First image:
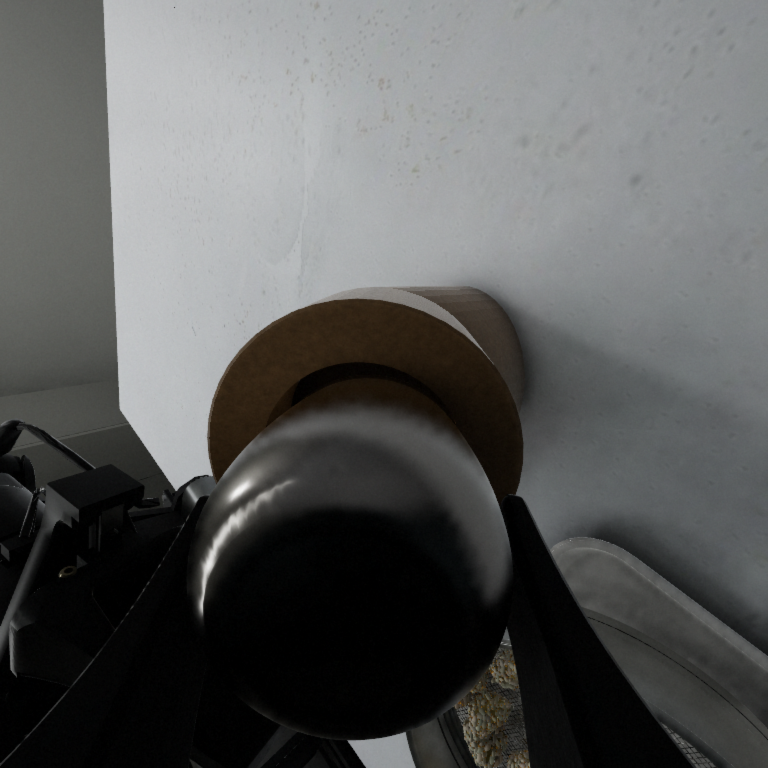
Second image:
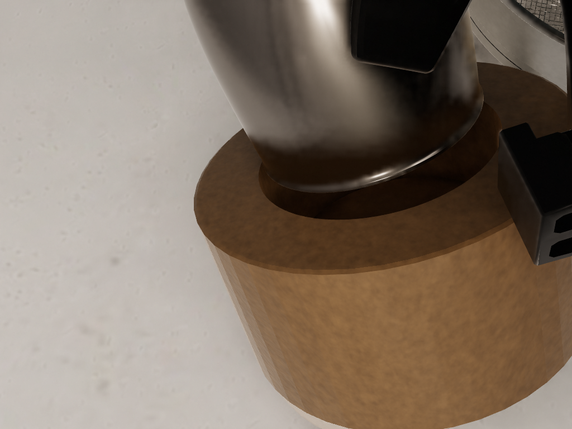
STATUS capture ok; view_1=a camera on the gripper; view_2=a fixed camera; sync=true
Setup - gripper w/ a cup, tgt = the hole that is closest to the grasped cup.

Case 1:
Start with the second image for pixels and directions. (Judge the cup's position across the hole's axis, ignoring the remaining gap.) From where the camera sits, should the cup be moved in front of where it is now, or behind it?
in front
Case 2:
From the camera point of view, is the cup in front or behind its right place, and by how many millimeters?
Behind, 4 mm
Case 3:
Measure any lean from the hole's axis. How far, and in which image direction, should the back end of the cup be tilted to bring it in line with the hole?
4.8° to the right
